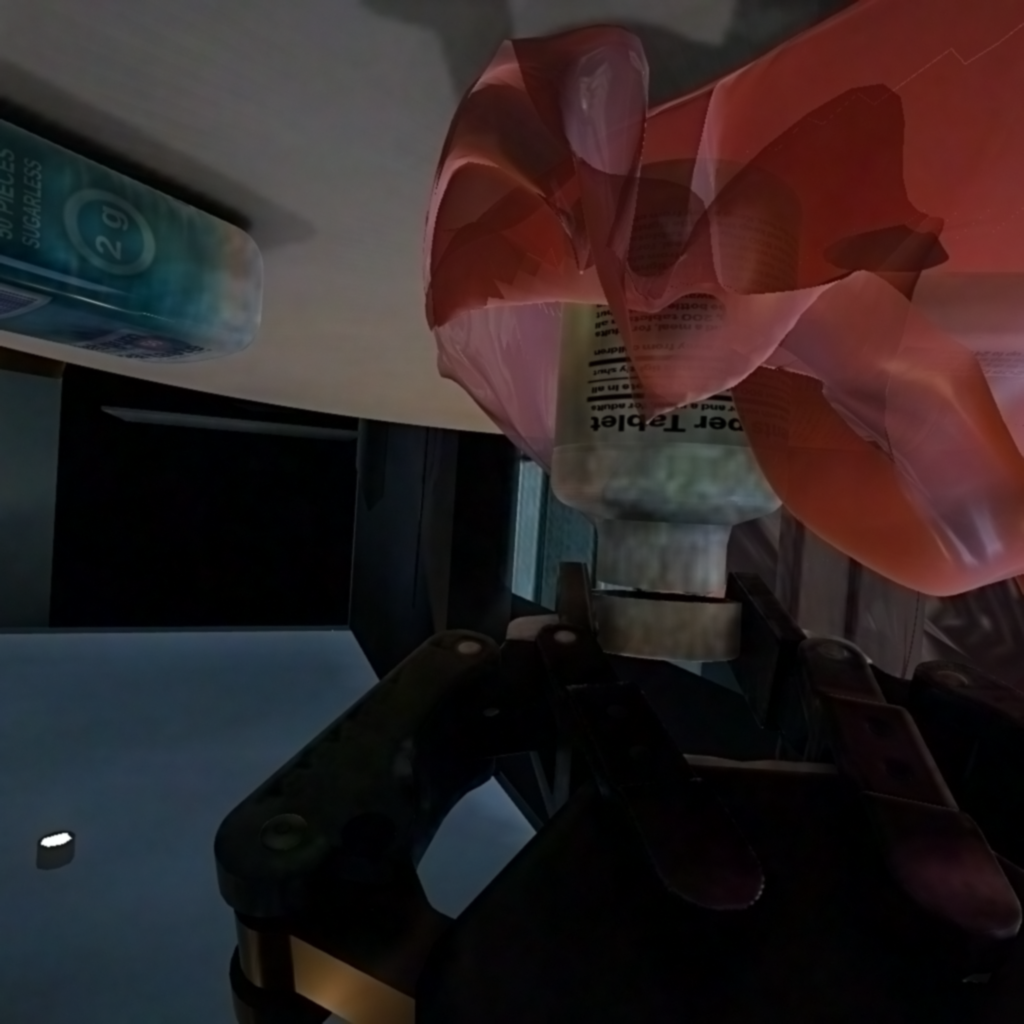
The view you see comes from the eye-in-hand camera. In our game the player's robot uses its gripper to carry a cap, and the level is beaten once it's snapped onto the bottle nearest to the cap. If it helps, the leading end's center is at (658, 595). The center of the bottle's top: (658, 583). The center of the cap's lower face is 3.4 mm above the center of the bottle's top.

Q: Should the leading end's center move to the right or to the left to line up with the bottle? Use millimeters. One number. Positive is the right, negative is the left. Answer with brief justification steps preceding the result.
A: Leading end at (658, 595), bottle at (658, 583)
Gap along the axis ≈ 3.4 mm
Pushed straight on, it lands at (659, 582)
Its miss has a component of 0.5 px to the right
Scale that way ≈ 4.15 px/mm
Offset = 0.5 / 4.15 = 0.1 mm
So: -0.1
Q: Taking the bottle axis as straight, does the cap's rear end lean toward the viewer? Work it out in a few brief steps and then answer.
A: Leading end at (658, 595)
10 mm back along its center line: (656, 636)
If it were straight, that would be at (656, 635)
The difference has a component of 0.5 px toward the viewer
At about 0.74 px/mm, that's 0.5 / 0.74 = 0.7 mm
Its rear end leans asin(0.7 / 10) = 4° that way, so its leading end points away from the viewer
So: Yes
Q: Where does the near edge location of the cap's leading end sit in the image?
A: (658, 600)
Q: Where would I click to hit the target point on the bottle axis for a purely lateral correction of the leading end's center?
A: (658, 596)
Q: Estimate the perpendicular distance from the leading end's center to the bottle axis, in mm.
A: 2.1 mm
